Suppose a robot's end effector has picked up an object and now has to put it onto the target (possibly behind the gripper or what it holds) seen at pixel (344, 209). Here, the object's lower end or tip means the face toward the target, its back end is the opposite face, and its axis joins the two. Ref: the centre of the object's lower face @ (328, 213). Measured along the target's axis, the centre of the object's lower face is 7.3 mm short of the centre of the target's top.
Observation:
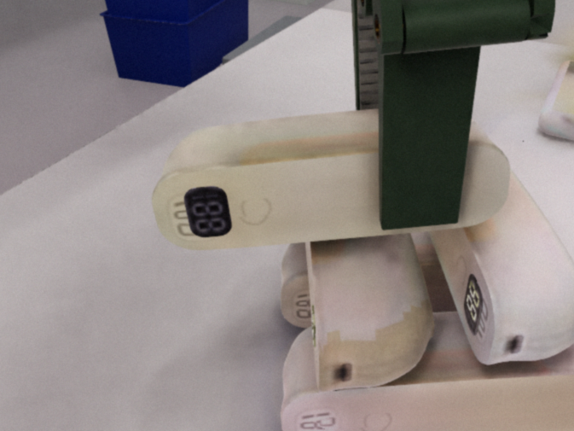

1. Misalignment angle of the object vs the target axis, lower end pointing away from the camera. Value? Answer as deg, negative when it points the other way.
0.7

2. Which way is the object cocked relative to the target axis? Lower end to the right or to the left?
Right

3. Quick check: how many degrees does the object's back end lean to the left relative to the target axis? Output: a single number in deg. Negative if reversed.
3.5

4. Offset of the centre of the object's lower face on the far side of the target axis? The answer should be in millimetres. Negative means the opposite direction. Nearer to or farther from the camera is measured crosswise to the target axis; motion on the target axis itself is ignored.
-12.2

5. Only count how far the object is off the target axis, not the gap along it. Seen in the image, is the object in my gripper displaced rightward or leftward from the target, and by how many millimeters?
Leftward, 5.7 mm

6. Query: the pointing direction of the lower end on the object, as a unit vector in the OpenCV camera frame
[0.09, 0.88, 0.46]

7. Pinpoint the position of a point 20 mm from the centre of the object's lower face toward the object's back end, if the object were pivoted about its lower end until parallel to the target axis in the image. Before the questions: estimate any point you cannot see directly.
(329, 165)

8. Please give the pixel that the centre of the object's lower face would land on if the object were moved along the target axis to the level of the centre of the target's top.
(328, 230)
